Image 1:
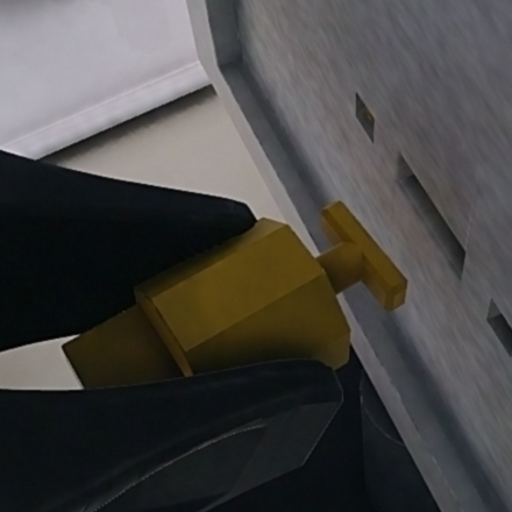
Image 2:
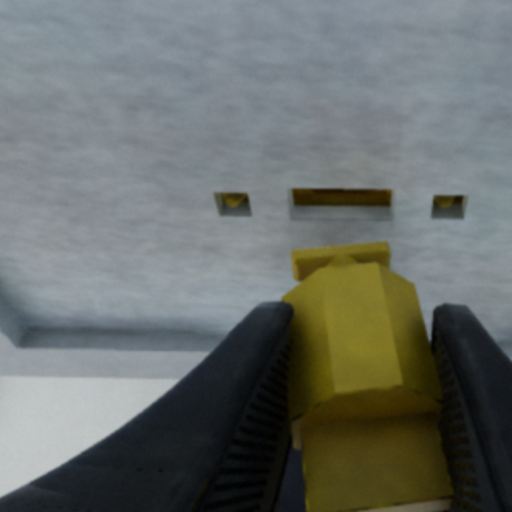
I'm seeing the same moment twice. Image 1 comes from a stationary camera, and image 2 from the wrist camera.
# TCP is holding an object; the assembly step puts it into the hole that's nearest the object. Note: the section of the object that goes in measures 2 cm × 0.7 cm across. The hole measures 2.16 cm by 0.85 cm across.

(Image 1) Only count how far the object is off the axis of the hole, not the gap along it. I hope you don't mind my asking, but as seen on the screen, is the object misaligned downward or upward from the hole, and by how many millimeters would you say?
Downward, 2.0 mm

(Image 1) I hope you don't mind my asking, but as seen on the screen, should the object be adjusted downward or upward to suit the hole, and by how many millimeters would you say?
Upward, 2.0 mm

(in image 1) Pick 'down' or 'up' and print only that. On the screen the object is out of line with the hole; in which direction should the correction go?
up

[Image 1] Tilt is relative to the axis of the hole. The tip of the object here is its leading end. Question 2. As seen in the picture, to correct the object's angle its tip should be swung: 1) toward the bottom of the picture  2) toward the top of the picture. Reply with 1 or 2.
1

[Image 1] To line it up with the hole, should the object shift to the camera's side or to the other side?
the camera's side

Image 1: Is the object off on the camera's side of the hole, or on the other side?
the other side

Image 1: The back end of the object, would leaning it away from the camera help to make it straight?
Yes

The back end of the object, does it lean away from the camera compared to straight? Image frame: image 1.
No

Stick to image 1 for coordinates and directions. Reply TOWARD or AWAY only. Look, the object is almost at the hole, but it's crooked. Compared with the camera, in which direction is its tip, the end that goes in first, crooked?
AWAY
